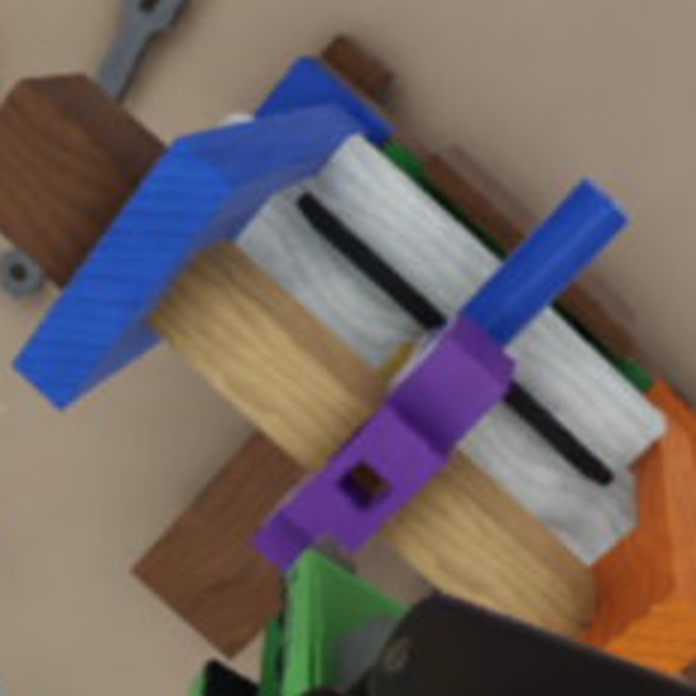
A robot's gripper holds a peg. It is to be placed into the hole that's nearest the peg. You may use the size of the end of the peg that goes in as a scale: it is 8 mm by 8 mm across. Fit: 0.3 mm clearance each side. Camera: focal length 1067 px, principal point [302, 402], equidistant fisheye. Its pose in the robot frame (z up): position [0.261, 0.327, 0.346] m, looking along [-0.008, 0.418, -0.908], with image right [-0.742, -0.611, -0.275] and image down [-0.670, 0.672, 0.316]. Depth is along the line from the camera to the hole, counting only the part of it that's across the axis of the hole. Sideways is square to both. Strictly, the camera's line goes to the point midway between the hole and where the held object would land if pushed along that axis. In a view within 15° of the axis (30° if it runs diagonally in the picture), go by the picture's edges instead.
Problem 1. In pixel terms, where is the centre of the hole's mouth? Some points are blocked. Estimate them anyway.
[361, 488]
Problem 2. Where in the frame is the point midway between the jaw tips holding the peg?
[304, 641]
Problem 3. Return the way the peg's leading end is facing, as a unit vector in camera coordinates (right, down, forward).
[0.03, -0.38, 0.92]
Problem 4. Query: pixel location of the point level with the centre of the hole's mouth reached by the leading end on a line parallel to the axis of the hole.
[362, 487]
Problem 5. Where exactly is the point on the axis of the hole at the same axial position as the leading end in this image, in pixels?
[326, 548]
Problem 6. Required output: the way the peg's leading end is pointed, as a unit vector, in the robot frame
[0.23, 0.11, -0.97]
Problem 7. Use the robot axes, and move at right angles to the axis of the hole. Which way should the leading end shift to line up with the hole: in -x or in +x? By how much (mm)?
0.1 mm -x
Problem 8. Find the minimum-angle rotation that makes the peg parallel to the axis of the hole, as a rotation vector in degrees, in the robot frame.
[-6, 13, 0]
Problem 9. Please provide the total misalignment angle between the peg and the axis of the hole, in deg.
15
